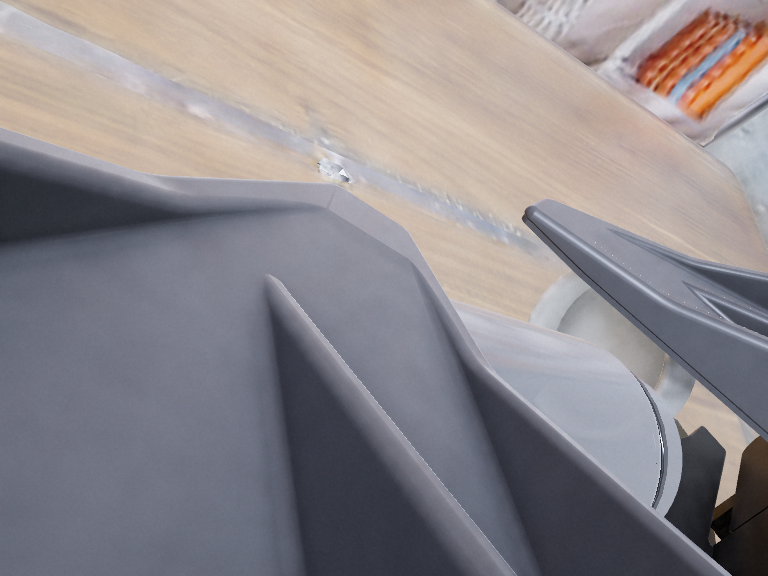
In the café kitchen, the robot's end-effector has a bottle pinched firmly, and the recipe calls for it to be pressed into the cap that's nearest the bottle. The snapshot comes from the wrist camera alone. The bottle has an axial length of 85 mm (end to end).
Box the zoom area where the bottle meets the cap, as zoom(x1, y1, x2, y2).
zoom(298, 106, 768, 576)
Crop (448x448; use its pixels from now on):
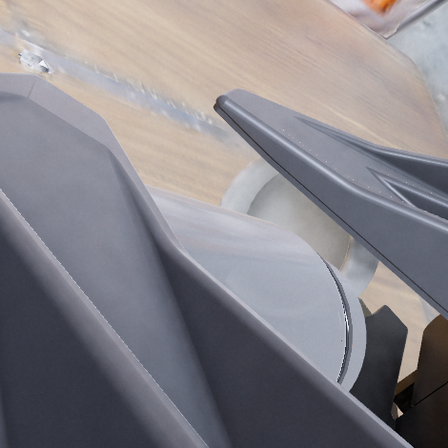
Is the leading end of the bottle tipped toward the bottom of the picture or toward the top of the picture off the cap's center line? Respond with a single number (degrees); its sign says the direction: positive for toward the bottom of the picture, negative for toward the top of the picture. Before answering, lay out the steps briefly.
Leading end at (282, 332)
10 mm back along its center line: (254, 330)
If it were straight, that would be at (248, 329)
The difference has a component of 1.0 px toward the top of the picture
At about 6.0 px/mm, that's 1.0 / 6.0 = 0.2 mm
Its back end leans asin(0.2 / 10) = 1° that way, so its leading end points toward the bottom of the picture
=> 1
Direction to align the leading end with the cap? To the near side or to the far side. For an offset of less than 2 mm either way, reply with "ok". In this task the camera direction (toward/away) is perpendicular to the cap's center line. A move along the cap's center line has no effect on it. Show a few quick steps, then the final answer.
Leading end at (282, 332), cap at (278, 231)
Gap along the axis ≈ 20.0 mm
Pushed straight in, it lands at (340, 338)
Its miss has a component of 76.0 px to the near side
Scale that way ≈ 4.38 px/mm
Offset = 76.0 / 4.38 = 17.4 mm
=> far side
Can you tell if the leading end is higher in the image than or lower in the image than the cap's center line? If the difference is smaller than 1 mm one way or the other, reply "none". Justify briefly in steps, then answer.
Leading end at (282, 332), cap at (278, 231)
Gap along the axis ≈ 20.0 mm
Pushed straight in, it lands at (340, 338)
Its miss has a component of 94.8 px toward the bottom of the picture
Scale that way ≈ 4.98 px/mm
Offset = 94.8 / 4.98 = 19.0 mm
=> lower
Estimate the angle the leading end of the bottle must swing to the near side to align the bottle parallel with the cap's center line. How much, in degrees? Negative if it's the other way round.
7
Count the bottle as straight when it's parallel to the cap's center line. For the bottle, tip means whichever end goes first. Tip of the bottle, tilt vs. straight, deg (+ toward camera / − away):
-7°
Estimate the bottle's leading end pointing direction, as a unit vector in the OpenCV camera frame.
[0.64, 0.19, 0.74]
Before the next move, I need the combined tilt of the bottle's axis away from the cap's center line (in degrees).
7
